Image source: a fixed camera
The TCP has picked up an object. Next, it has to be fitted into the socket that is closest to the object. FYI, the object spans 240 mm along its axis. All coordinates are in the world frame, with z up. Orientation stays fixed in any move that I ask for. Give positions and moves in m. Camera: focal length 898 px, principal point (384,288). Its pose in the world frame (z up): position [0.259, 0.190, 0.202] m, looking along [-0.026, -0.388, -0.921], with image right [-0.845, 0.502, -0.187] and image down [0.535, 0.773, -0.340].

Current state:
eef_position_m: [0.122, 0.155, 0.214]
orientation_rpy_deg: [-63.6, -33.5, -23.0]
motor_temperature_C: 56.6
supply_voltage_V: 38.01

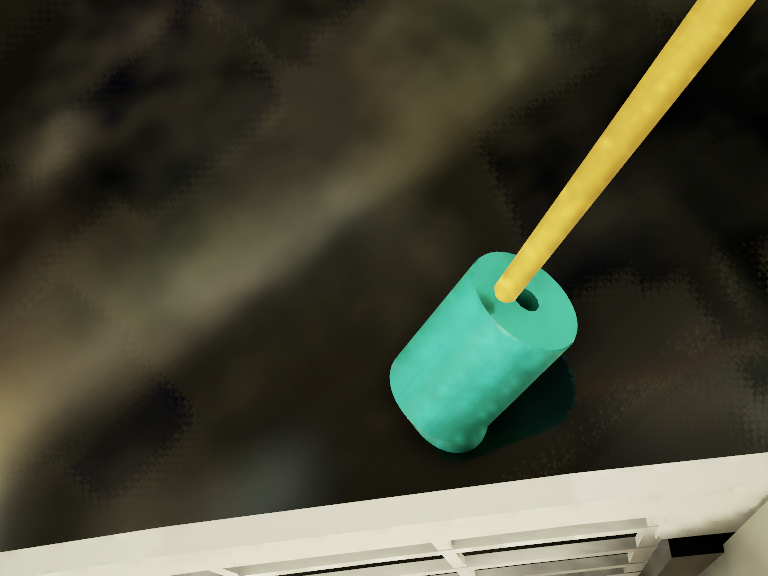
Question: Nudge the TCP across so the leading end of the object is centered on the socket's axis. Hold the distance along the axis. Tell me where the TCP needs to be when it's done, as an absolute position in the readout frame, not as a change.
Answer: [0.115, 0.155, 0.207]
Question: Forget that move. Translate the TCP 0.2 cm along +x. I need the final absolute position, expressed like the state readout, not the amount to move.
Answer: [0.124, 0.155, 0.214]
